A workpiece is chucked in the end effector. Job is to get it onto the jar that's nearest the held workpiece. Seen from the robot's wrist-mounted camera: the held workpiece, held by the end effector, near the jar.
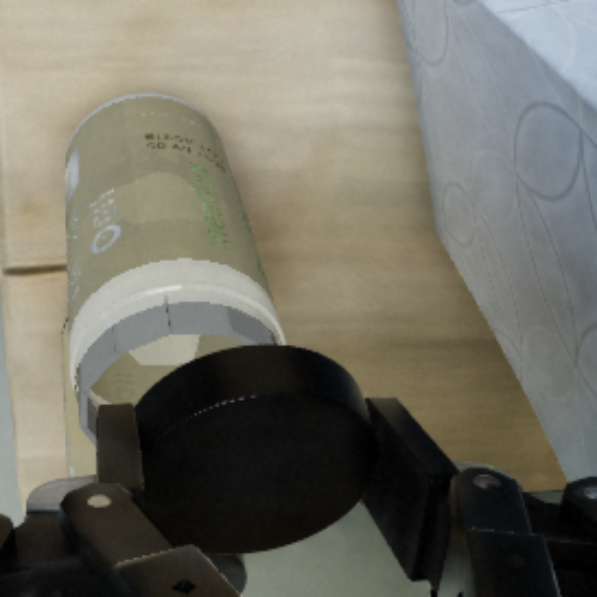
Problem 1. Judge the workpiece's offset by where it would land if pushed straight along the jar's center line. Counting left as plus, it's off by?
-11.1 mm
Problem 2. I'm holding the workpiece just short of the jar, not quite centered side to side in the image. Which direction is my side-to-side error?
Rightward.
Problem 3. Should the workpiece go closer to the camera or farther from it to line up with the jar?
Closer
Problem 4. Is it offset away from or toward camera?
Away
